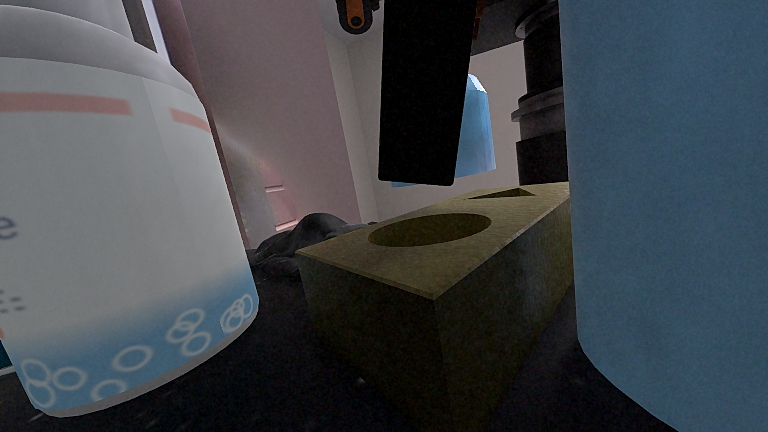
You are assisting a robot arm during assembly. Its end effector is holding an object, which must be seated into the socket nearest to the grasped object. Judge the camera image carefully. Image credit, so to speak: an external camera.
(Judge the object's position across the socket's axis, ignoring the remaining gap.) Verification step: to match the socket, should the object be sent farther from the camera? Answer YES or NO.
NO
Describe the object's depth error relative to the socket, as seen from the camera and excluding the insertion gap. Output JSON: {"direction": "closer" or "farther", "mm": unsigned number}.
{"direction": "farther", "mm": 14.8}
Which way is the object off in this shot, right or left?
It's off to the right.
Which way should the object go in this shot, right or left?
It should go left.
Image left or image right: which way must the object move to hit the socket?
Image left
